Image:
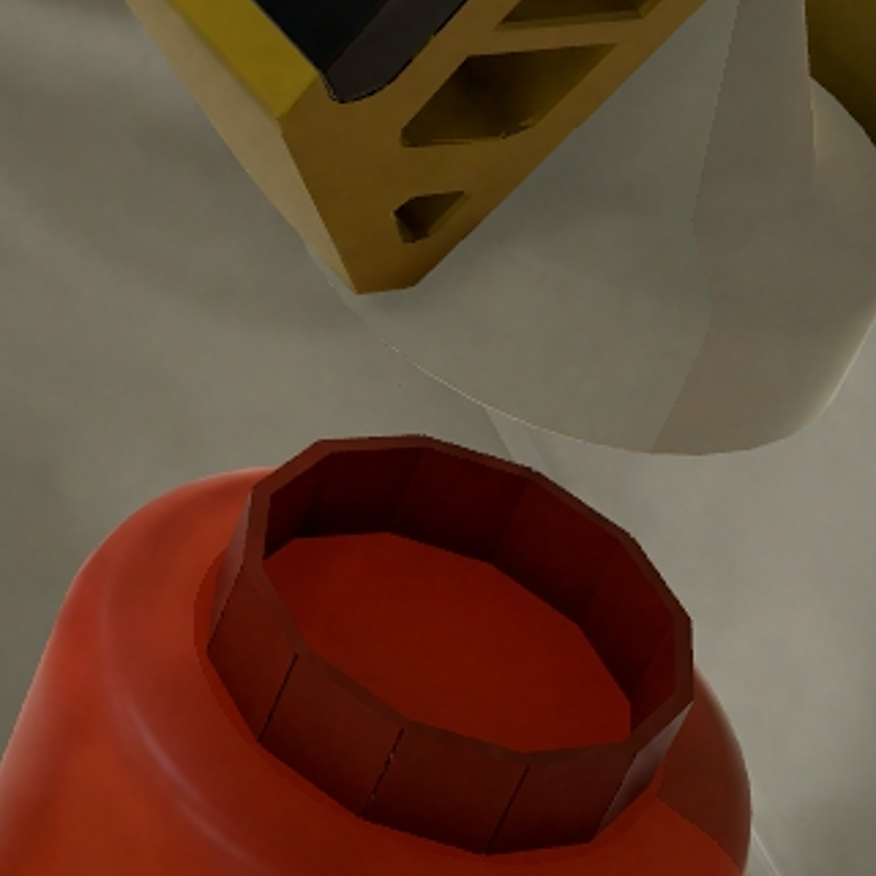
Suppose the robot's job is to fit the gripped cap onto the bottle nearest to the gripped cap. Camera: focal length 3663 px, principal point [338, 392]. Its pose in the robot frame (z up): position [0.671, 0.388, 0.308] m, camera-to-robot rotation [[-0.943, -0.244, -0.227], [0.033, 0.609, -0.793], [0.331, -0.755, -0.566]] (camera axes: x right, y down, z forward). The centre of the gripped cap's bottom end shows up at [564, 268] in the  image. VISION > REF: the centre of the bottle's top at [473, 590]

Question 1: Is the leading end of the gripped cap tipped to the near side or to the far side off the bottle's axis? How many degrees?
0°
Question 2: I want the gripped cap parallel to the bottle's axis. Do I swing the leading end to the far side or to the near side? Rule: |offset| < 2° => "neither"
neither
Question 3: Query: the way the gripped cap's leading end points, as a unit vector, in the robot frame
[-0.02, 0.00, -1.00]
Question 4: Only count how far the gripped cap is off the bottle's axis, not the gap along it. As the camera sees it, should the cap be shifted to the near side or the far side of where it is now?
the near side
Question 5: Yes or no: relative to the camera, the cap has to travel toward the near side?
Yes
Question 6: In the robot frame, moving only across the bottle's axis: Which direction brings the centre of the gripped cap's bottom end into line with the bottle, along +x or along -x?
-x
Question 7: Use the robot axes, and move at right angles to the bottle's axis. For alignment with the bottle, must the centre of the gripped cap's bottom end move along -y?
no
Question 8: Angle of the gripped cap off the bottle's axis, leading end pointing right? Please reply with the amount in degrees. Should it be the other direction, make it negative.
1
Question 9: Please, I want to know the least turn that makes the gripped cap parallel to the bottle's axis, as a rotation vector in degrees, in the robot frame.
[0, -1, 0]
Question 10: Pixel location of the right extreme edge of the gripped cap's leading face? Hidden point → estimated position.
[836, 393]
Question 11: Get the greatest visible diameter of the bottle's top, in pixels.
482 px
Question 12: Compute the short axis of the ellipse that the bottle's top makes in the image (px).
285 px
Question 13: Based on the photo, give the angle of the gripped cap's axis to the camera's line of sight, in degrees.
58°
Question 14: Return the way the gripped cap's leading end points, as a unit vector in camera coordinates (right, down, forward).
[-0.31, 0.76, 0.57]
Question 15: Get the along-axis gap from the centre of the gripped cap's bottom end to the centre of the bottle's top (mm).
26.0 mm
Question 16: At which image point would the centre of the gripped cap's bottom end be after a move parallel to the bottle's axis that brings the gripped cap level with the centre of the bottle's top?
[431, 549]
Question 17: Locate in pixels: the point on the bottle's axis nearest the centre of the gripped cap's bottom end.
[609, 309]
